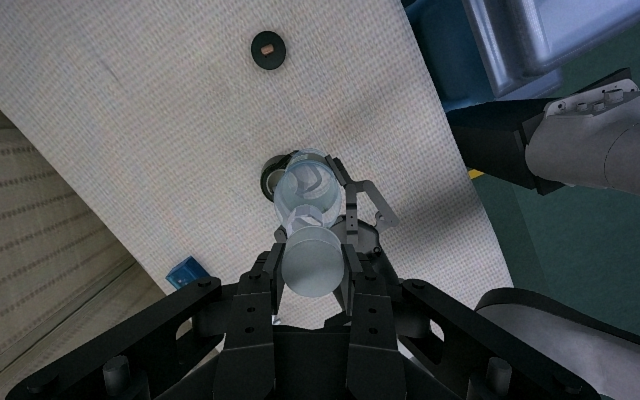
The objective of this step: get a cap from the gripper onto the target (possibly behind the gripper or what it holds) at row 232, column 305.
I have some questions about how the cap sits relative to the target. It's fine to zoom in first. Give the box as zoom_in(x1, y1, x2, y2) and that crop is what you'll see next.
zoom_in(260, 190, 360, 290)
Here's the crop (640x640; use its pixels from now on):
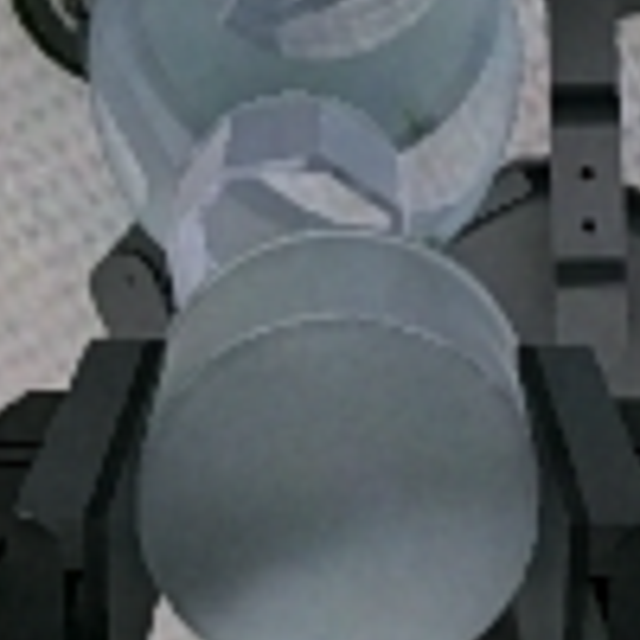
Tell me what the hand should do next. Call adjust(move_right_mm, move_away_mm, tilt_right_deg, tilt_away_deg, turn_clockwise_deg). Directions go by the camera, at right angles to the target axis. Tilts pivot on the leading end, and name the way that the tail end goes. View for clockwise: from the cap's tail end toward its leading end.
adjust(-5.4, 0.3, 0, 7, 0)
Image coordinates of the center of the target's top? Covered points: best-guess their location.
[291, 271]
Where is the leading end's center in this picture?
[340, 404]
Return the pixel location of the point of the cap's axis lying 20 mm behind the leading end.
[338, 501]
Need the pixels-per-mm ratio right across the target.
9.4
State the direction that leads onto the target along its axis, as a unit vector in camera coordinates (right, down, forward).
[-0.02, -0.31, 0.95]
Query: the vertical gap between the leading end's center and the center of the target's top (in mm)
28 mm
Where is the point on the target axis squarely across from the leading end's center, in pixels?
[280, 405]
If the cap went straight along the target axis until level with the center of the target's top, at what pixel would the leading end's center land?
[341, 271]
